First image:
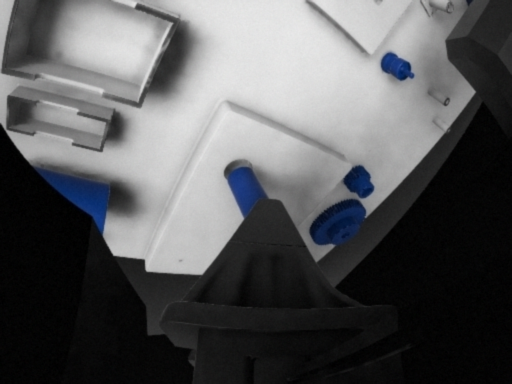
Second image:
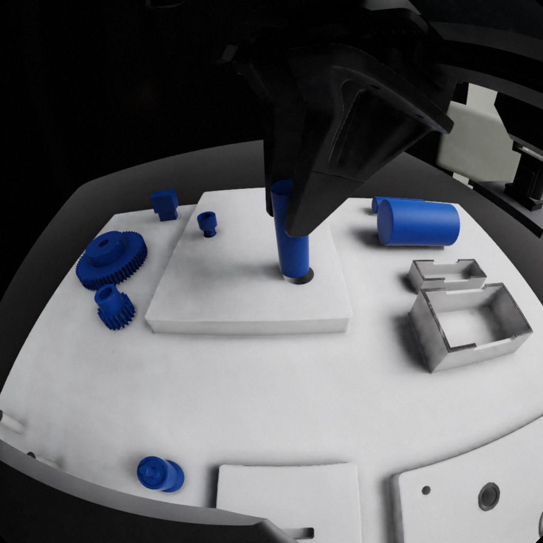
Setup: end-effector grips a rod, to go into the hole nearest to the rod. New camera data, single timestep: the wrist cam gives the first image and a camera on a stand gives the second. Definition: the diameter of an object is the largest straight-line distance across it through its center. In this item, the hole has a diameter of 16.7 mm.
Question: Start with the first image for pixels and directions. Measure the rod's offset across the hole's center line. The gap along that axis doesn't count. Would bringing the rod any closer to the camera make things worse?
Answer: No
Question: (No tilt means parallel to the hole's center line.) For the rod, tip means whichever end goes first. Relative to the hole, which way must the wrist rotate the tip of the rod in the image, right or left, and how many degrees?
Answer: Right, 4 degrees
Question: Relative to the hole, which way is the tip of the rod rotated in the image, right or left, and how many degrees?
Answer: Left, 4 degrees
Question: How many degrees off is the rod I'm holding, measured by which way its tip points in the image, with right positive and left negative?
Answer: -4°
